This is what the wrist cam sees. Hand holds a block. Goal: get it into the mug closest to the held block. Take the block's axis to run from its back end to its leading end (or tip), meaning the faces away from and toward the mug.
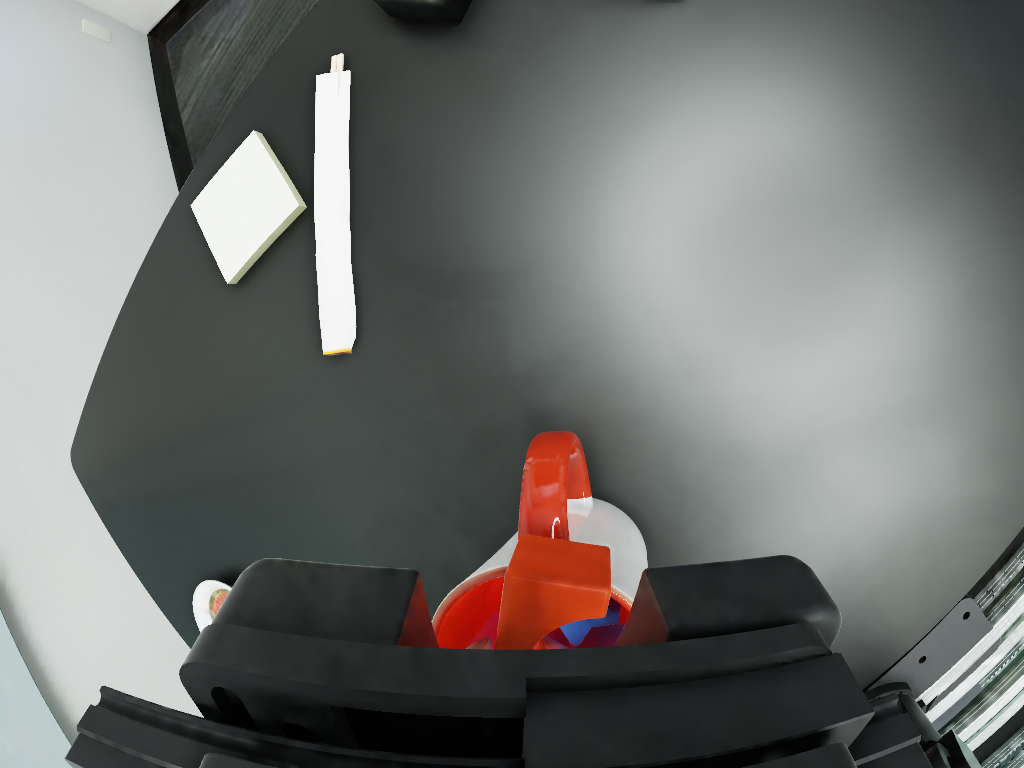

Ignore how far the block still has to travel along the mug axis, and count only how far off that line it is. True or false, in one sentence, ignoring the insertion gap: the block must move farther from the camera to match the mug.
True, it must move farther from the camera.

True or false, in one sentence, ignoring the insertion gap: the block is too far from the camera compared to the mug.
False, it is not too far from the camera.

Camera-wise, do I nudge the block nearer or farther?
farther

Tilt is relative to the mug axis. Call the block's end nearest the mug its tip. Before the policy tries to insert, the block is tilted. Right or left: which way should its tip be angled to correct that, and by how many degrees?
Right, 5.1 degrees
